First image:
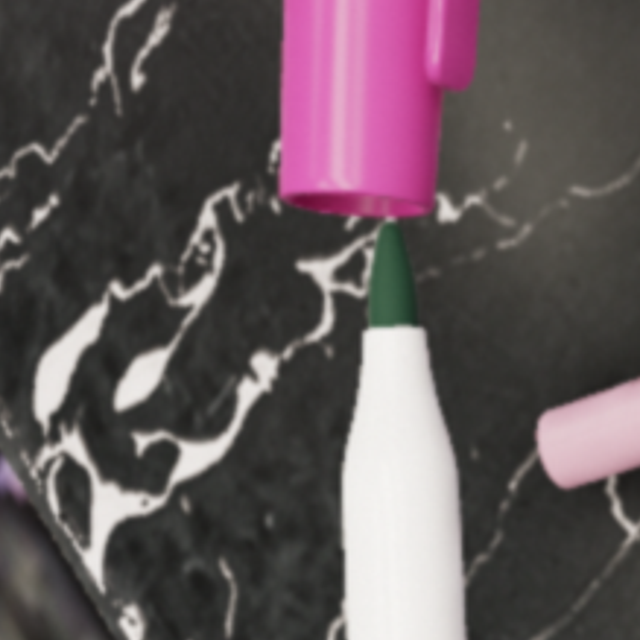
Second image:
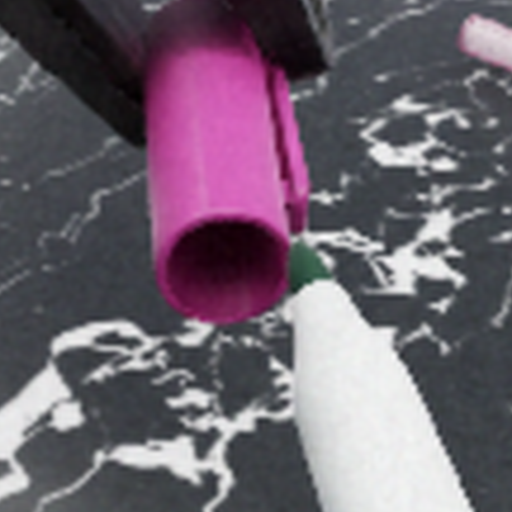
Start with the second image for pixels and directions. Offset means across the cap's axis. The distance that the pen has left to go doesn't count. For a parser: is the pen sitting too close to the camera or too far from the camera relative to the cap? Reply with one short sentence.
It is too close to the camera.
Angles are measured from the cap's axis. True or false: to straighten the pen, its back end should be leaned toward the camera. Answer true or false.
true
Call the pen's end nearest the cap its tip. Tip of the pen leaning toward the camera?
Yes
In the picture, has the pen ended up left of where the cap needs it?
No
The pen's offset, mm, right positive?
5.8 mm
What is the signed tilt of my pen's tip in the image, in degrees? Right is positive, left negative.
-5°
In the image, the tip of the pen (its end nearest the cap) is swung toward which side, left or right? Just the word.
left
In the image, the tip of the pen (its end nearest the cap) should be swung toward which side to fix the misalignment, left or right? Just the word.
right
